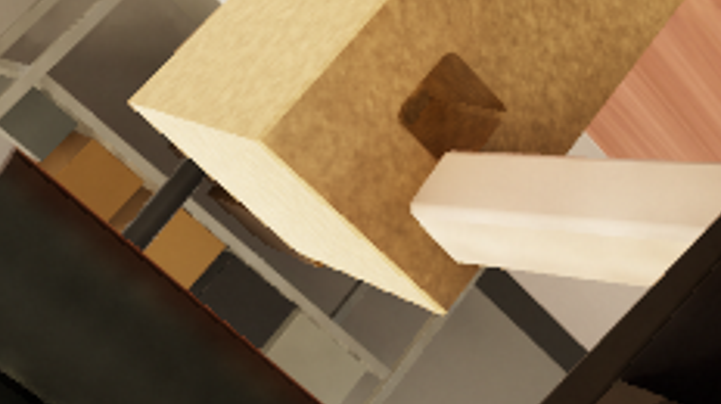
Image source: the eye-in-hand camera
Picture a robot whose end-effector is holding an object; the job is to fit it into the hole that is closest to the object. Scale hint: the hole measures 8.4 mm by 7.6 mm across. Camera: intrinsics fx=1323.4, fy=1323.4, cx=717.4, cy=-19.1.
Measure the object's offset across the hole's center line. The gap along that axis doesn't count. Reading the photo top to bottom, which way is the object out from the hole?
Toward the bottom
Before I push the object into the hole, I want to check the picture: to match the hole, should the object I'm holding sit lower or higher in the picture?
higher
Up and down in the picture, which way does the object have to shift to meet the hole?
Up
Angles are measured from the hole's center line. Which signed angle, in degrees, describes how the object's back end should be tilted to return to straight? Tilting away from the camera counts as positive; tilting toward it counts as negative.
-7°
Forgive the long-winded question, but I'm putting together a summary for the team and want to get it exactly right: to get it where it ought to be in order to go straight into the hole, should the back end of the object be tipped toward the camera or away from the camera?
Toward
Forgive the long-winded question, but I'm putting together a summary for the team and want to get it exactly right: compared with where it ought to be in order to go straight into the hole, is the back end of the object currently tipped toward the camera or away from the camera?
Away
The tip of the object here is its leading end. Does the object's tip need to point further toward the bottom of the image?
No
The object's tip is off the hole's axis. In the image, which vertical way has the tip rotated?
Down
